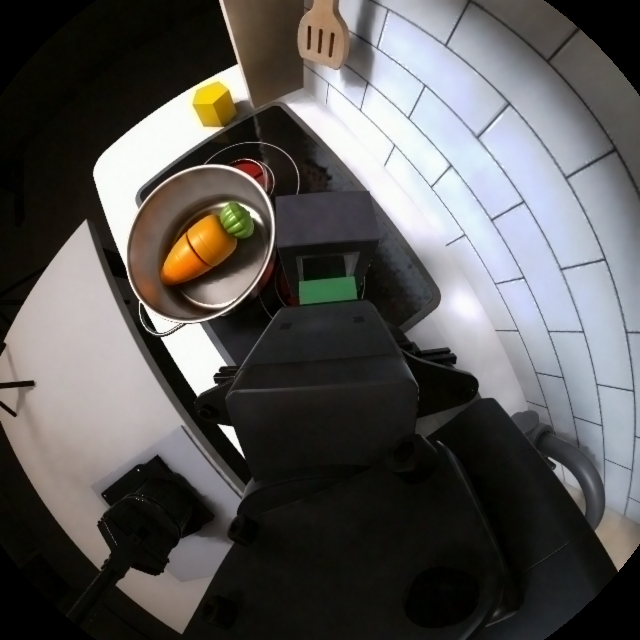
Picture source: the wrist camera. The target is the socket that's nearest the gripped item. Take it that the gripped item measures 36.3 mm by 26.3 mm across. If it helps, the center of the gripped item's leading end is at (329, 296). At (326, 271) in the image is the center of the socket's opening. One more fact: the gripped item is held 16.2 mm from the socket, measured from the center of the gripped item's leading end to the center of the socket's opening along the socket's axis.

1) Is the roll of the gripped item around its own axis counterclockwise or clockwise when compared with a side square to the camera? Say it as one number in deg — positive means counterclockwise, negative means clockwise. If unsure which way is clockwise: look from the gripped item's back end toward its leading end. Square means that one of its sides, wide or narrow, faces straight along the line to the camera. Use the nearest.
1
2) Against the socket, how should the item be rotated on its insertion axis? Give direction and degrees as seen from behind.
Clockwise 5°
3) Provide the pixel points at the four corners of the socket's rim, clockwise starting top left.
(300, 258), (354, 254), (347, 281), (304, 285)
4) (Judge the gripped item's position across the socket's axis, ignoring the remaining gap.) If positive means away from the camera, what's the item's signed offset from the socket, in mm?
-4 mm
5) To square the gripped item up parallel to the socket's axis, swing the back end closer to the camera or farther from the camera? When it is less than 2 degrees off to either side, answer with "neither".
farther
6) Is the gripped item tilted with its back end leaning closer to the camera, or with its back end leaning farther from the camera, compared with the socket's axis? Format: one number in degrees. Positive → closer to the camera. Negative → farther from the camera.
9
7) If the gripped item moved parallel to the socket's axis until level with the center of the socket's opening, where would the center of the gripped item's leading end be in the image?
(325, 268)
